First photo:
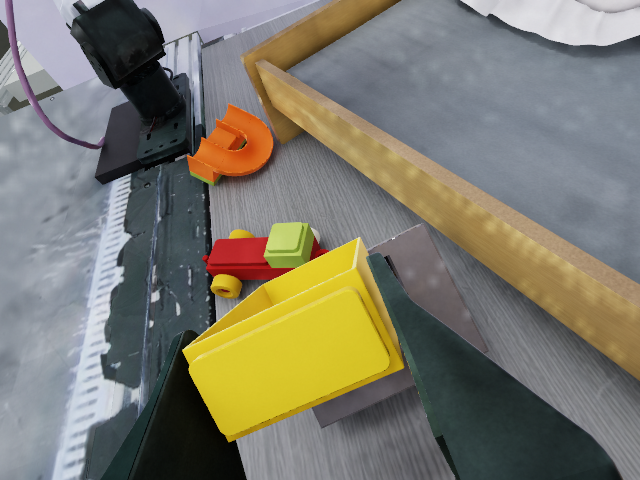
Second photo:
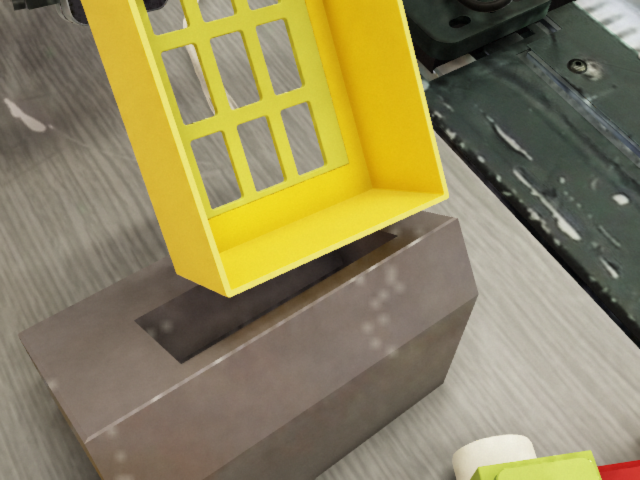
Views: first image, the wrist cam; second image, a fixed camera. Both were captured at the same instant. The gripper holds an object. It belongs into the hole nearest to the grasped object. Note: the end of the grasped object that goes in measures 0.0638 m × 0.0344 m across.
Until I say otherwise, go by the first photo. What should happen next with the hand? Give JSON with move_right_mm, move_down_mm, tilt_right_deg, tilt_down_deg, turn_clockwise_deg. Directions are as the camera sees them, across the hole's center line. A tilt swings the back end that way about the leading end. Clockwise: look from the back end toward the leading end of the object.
{"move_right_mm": 16.6, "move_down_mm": 13.3, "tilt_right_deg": 3, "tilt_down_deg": -6, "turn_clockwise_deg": 0}
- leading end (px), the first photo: (323, 288)
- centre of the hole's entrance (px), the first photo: (352, 308)
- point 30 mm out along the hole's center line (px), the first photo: (353, 318)
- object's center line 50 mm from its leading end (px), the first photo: (310, 314)
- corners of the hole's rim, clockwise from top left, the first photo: (287, 304), (389, 254), (418, 313), (315, 362)
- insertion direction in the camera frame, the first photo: [0.07, 0.01, 1.00]
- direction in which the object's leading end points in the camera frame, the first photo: [0.12, -0.10, 0.99]
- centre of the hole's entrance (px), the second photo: (264, 278)
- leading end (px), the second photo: (312, 237)
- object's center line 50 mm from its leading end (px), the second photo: (253, 38)
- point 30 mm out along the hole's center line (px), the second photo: (225, 179)
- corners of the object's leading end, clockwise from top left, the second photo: (174, 276), (374, 191), (451, 197), (227, 299)
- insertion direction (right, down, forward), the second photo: [0.31, 0.88, 0.37]
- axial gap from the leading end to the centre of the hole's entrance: 12.0 mm
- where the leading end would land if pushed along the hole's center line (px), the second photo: (327, 278)
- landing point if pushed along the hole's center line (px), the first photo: (324, 286)
